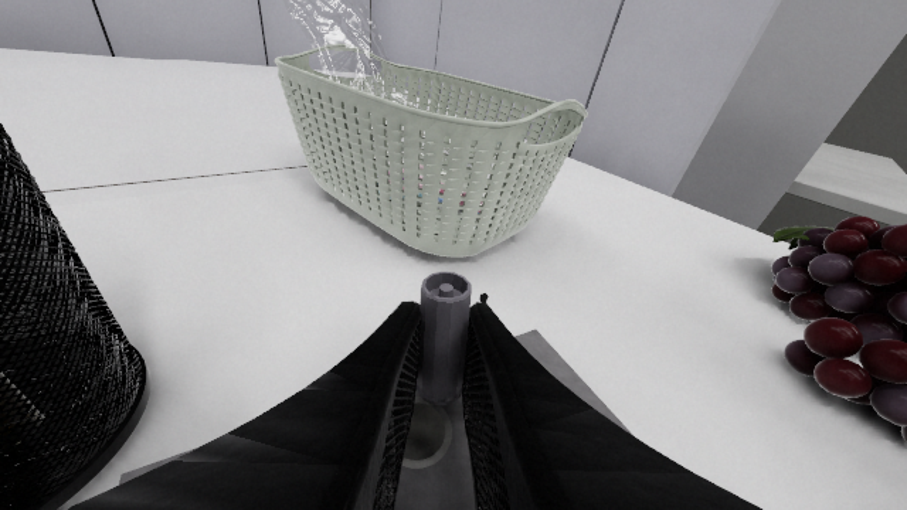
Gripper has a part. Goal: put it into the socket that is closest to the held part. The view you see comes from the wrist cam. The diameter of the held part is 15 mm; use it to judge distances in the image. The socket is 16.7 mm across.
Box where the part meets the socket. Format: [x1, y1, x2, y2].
[320, 220, 610, 510]
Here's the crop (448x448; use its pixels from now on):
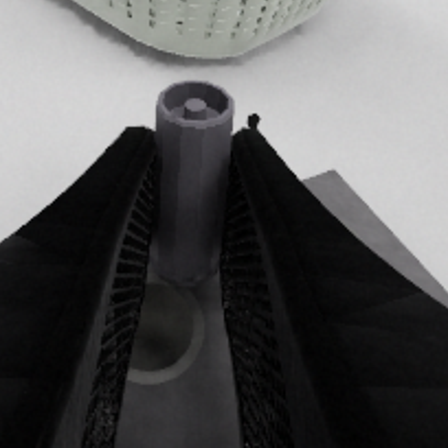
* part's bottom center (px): (185, 252)
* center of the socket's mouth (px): (150, 324)
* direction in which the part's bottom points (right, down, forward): [-0.06, 0.86, 0.50]
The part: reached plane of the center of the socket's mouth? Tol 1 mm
no
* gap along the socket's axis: 9 mm
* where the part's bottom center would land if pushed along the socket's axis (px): (179, 280)
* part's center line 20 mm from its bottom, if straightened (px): (200, 182)
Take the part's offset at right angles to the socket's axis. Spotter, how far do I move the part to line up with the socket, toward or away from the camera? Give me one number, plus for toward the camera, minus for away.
+10 mm
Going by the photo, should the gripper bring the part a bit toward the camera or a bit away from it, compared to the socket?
A bit toward the camera, 10 mm.
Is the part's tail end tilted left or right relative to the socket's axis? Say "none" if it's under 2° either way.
left
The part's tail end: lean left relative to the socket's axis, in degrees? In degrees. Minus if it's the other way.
+5
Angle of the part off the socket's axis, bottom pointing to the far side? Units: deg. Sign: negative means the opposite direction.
-3
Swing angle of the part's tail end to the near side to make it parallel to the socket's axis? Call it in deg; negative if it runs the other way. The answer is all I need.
+3
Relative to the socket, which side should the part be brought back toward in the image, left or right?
Left
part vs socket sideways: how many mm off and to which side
4 mm, right
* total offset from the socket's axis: 11 mm
